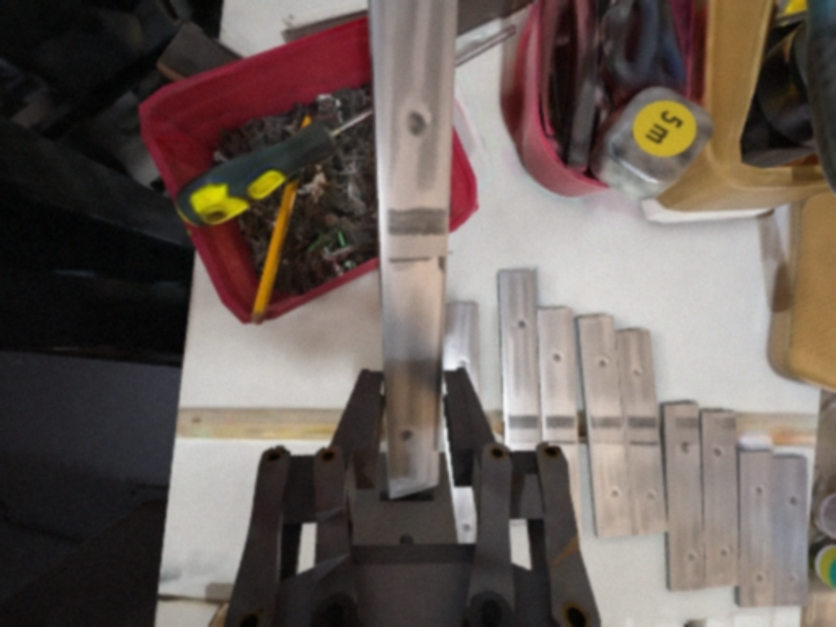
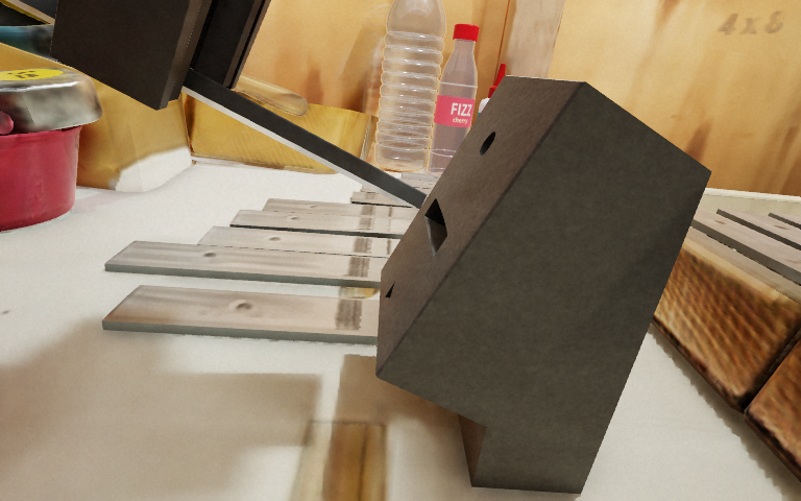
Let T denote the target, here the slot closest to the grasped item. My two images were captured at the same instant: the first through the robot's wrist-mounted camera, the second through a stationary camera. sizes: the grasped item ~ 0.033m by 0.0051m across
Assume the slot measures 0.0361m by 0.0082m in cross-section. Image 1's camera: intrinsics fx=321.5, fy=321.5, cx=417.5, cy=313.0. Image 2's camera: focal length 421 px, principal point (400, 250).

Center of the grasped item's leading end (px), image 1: (413, 488)
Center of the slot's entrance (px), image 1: (406, 496)
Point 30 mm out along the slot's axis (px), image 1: (407, 463)
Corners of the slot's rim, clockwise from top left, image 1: (379, 490), (433, 490), (434, 501), (378, 501)
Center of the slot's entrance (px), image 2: (435, 223)
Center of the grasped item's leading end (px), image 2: (411, 199)
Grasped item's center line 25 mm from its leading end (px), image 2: (341, 161)
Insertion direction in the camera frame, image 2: [0.86, 0.46, 0.22]
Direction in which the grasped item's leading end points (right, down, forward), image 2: [0.87, 0.43, 0.23]
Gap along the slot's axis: 9.6 mm
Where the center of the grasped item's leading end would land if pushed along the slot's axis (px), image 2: (437, 213)
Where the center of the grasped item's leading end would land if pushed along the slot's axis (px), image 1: (413, 499)

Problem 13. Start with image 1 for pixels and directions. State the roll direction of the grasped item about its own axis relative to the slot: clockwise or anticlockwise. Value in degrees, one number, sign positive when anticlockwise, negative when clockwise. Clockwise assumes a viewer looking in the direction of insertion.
17

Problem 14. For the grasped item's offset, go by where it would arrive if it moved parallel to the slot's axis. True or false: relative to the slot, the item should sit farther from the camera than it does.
True

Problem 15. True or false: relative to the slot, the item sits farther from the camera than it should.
False

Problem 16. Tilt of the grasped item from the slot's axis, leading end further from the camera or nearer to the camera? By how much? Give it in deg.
1° nearer

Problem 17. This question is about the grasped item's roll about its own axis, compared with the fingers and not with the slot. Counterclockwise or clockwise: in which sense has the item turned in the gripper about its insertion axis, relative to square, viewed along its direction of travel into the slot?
Counterclockwise

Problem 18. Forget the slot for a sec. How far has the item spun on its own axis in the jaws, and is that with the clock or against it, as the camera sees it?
18 degrees against the clock
